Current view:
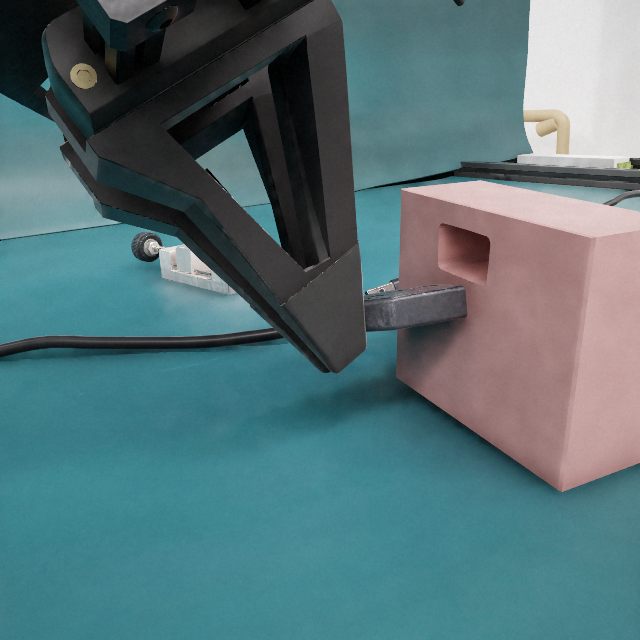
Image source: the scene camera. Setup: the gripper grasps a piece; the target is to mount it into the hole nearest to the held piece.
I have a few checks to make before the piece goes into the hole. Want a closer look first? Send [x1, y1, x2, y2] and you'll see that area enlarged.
[310, 170, 570, 430]
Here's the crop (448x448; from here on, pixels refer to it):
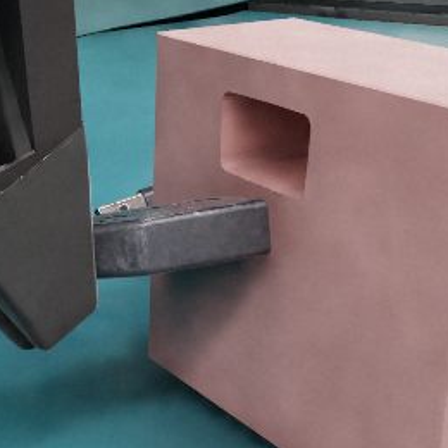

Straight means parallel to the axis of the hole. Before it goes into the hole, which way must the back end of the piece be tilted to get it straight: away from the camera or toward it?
The back end must be tilted 3° toward the camera.

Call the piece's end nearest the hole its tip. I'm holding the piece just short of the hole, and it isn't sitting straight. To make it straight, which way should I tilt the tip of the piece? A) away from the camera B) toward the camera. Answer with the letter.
A

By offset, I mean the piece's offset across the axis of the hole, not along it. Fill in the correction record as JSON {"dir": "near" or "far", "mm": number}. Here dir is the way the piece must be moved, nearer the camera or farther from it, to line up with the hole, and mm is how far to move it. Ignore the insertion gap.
{"dir": "near", "mm": 7.2}

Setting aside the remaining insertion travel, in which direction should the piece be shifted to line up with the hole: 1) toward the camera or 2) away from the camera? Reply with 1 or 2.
1

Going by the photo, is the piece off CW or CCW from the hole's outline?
It's off 14° CCW.

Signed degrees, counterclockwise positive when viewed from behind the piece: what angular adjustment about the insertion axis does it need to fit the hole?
-14
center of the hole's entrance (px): (262, 143)
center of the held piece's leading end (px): (241, 223)
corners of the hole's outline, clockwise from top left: (223, 88), (311, 115), (304, 203), (219, 168)
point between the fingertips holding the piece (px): (64, 299)
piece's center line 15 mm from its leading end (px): (163, 236)
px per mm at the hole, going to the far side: 3.9
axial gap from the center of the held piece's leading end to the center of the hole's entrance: 1.4 mm
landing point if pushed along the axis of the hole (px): (248, 222)
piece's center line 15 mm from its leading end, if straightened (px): (166, 238)
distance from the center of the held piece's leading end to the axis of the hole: 14.3 mm
